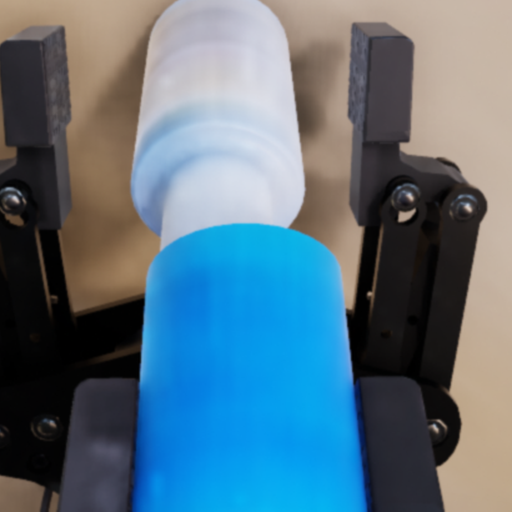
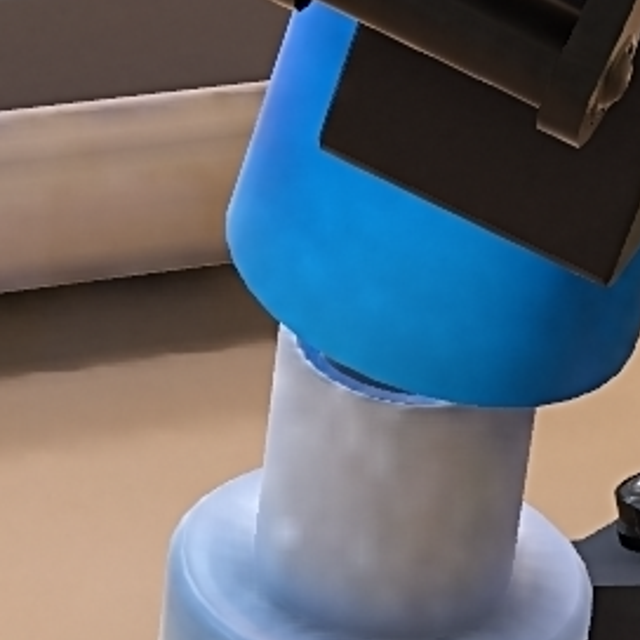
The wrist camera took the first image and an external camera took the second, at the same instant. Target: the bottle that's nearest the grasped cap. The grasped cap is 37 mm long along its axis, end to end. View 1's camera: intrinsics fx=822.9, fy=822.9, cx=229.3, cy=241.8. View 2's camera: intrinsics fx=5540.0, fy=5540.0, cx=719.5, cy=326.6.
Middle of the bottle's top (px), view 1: (217, 269)
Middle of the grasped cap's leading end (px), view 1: (244, 283)
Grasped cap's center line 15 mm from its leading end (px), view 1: (246, 385)
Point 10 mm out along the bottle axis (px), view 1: (217, 324)
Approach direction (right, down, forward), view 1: [-0.01, -0.67, 0.74]
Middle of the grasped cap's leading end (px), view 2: (434, 272)
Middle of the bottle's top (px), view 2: (411, 341)
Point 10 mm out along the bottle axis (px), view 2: (430, 198)
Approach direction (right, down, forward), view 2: [-0.14, 0.85, 0.51]
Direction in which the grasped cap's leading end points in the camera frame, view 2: [-0.31, 0.78, 0.54]
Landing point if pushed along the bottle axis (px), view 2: (428, 314)
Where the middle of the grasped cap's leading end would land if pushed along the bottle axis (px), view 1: (243, 268)
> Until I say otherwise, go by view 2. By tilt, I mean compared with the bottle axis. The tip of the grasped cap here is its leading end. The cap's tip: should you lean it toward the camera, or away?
toward
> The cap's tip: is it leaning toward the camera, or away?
away
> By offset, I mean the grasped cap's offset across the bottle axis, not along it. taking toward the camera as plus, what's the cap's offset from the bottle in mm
-3.5 mm
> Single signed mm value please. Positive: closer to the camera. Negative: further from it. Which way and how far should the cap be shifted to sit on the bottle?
3.5
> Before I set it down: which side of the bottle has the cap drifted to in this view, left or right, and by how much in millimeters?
Right, 0.8 millimeters
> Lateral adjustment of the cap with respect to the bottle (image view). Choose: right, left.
Left
